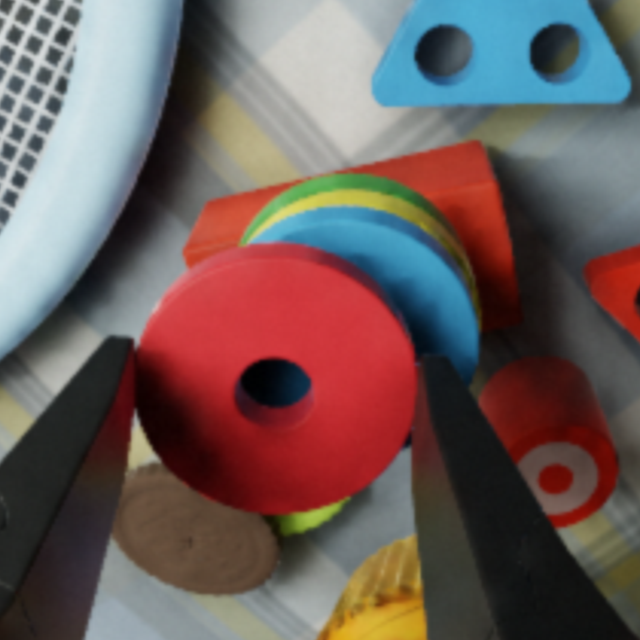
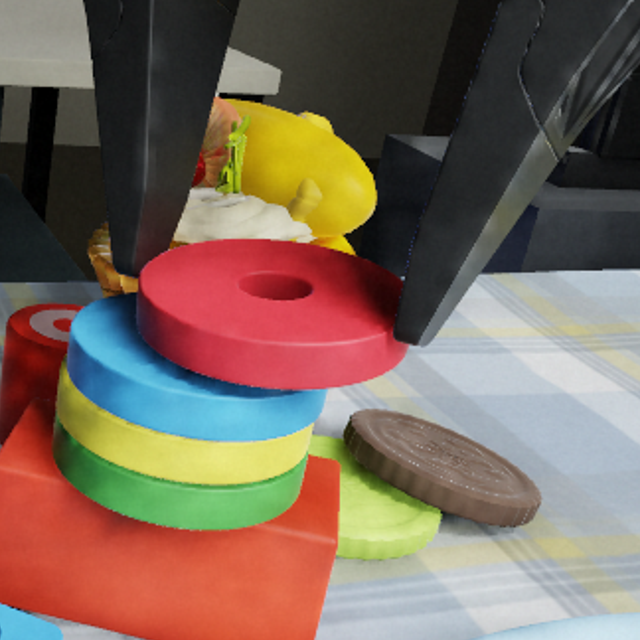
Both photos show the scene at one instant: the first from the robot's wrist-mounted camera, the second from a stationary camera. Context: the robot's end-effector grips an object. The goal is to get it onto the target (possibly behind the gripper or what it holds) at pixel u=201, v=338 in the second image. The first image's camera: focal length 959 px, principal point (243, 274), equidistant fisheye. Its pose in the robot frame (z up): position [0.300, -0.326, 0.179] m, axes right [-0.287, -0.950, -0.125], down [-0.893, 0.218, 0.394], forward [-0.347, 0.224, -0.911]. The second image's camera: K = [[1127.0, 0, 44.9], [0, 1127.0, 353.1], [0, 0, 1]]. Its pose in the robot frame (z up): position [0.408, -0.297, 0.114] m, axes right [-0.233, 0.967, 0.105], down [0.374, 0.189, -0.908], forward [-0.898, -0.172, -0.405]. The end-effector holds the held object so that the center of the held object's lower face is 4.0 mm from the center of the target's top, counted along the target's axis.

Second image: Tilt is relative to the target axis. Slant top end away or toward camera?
away
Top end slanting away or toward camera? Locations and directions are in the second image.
toward
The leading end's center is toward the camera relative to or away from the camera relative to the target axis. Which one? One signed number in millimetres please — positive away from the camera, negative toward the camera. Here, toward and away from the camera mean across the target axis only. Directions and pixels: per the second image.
-1
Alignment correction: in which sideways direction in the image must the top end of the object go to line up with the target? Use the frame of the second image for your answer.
Right
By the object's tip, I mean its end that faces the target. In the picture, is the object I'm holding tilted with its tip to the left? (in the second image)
No
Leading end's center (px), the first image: (276, 373)
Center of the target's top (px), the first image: (343, 349)
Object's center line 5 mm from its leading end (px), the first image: (275, 386)
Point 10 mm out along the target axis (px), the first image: (341, 380)
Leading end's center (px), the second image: (269, 328)
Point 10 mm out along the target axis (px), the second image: (211, 282)
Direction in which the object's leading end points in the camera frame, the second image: [-0.02, 0.90, 0.44]
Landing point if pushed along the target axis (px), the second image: (265, 351)
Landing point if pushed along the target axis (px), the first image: (278, 361)
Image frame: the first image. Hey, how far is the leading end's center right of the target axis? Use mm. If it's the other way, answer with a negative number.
-10
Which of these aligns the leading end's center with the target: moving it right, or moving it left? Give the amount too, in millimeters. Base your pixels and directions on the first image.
Right, 10 mm
